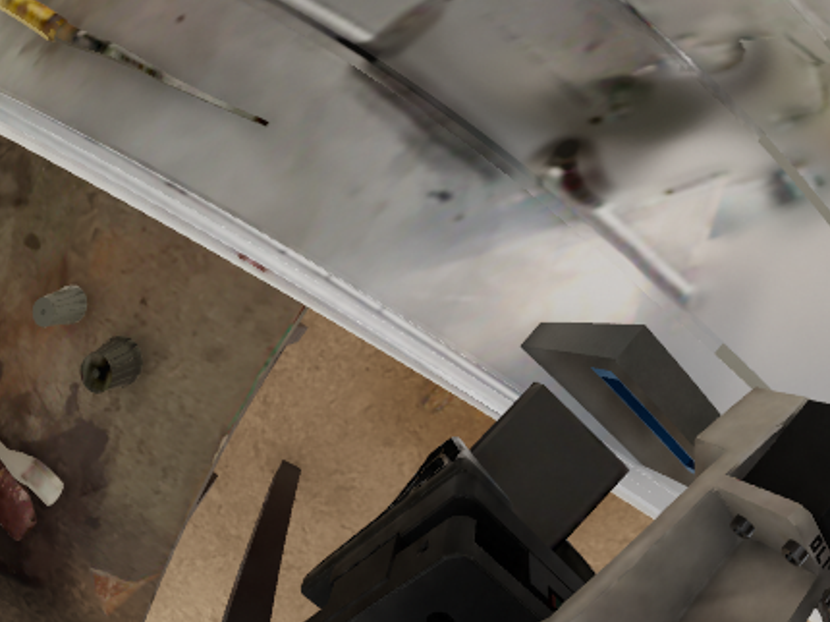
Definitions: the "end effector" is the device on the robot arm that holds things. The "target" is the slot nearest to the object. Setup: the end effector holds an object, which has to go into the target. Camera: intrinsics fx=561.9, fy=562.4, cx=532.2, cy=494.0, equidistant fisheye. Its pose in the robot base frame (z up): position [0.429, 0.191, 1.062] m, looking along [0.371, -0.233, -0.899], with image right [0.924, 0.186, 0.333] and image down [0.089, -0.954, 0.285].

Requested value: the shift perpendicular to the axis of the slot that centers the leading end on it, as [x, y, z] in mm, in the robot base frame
[15.7, -9.6, 10.9]
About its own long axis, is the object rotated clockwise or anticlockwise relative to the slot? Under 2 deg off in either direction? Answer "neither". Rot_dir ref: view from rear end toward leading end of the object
neither
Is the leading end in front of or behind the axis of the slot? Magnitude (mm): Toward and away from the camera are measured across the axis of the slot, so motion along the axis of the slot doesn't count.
Hard to tell from this view: probably between 6.0 mm in front and 8.0 mm behind. I'd look again from closer, or from another side.
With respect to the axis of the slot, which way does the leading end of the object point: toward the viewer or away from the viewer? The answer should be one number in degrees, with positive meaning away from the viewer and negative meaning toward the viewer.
0
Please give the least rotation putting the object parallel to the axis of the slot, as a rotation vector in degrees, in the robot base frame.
[-1, 0, 1]
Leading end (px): (584, 426)
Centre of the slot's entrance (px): (655, 426)
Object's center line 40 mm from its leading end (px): (516, 504)
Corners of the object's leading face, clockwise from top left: (534, 381), (543, 384), (630, 470), (619, 463)
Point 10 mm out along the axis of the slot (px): (639, 446)
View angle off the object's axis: 82 deg
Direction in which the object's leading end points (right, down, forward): [0.65, -0.76, -0.01]
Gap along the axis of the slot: 17.8 mm
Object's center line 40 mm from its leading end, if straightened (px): (518, 506)
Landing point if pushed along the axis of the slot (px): (612, 392)
